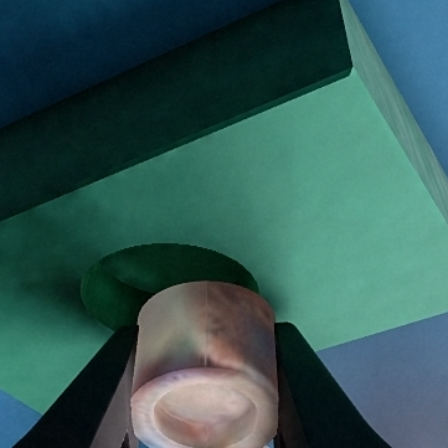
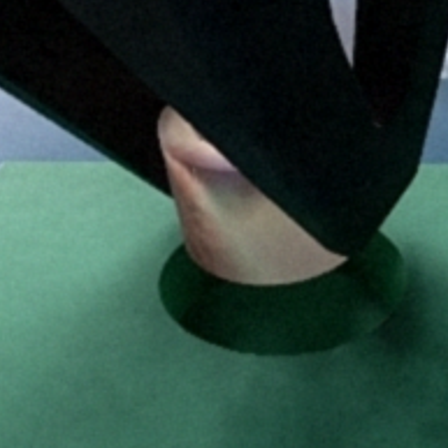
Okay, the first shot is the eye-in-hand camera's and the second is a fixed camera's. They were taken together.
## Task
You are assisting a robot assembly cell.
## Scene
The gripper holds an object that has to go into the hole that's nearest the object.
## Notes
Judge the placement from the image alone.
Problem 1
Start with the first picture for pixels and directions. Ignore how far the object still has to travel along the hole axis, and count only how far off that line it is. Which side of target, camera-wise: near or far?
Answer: Far.

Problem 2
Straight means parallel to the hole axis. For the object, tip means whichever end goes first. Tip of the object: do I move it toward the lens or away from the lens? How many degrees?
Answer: Toward the lens, 5.2°

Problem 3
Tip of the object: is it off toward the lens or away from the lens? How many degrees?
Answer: Away from the lens, 5.2°

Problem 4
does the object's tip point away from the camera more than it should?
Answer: yes

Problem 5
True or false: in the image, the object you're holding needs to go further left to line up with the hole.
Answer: True
